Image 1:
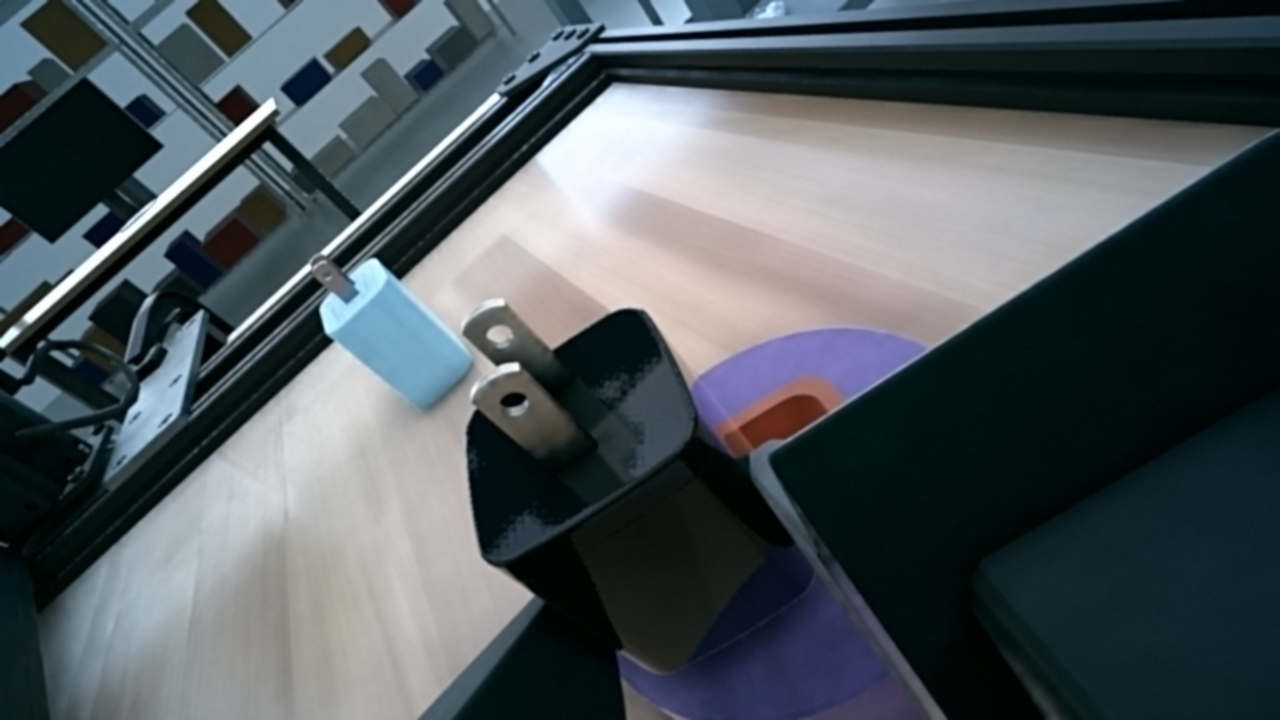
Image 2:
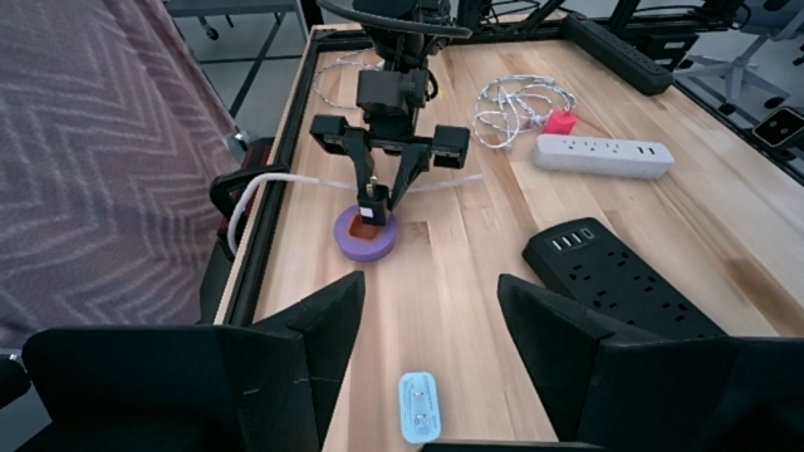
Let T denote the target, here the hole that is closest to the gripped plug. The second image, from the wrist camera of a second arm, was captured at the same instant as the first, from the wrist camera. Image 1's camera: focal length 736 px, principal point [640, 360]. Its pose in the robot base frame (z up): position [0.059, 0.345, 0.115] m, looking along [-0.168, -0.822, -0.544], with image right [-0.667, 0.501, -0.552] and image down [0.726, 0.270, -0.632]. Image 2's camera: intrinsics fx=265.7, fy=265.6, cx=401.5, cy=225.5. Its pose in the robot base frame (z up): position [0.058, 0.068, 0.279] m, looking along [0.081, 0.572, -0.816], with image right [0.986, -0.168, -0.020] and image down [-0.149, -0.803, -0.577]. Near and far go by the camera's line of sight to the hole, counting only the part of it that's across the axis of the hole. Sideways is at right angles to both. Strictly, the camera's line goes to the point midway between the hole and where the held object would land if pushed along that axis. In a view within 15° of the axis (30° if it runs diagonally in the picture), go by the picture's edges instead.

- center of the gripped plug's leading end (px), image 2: [376, 216]
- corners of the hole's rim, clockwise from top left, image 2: [356, 213], [383, 218], [374, 241], [346, 235]
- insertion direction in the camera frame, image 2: [0.02, 0.58, 0.82]
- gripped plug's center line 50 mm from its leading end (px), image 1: [506, 365]

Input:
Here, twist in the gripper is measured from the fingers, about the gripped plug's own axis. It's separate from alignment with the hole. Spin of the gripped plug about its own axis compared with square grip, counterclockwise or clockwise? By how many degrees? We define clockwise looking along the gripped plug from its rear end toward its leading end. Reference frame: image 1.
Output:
0°
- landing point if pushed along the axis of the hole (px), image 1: [728, 578]

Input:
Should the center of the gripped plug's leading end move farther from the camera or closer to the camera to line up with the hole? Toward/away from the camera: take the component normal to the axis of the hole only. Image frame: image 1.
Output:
farther

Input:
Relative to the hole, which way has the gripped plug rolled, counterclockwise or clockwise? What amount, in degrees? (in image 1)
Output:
counterclockwise, 1°
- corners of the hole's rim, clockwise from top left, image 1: [658, 478], [810, 380], [897, 508], [704, 623]
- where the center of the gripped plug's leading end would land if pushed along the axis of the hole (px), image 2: [377, 220]
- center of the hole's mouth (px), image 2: [365, 226]
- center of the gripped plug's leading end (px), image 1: [703, 554]
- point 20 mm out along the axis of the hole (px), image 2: [362, 216]

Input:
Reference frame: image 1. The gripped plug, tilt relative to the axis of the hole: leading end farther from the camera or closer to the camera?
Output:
farther

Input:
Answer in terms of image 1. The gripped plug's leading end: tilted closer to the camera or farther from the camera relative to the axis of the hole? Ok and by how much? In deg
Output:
farther, 6°
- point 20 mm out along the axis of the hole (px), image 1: [703, 423]
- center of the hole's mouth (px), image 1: [761, 491]
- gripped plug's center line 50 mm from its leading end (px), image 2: [371, 183]

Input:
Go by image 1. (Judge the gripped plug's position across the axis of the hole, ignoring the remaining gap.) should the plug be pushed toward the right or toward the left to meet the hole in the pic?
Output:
toward the right

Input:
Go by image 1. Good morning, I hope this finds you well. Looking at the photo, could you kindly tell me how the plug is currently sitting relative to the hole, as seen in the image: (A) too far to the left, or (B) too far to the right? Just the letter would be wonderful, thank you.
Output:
A
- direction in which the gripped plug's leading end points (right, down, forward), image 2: [0.03, 0.66, 0.75]

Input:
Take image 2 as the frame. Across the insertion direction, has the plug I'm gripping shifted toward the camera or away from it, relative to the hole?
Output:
It has shifted away from the camera.

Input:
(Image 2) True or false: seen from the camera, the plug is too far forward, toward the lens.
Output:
False
